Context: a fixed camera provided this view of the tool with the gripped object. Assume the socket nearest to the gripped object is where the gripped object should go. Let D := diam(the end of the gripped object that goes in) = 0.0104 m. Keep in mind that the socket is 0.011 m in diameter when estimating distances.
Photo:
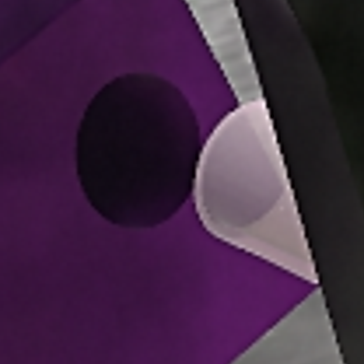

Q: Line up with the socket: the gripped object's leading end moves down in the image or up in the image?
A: up
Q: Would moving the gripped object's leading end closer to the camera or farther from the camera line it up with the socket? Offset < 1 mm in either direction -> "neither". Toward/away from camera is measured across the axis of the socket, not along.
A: closer
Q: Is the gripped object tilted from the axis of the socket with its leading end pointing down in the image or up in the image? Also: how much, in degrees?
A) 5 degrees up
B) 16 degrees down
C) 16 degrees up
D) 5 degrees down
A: C
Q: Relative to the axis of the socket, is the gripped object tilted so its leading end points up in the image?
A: yes
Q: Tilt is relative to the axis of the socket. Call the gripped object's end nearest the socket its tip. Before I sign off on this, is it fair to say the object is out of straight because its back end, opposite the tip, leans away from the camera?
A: Yes
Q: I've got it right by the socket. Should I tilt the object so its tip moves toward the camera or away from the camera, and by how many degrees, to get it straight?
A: Tip away from the camera, 9°
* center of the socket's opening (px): (138,150)
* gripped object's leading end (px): (248,168)
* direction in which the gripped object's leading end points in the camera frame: [-0.70, -0.29, 0.65]
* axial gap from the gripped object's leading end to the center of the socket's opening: 8.5 mm
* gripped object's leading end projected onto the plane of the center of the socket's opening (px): (174,164)
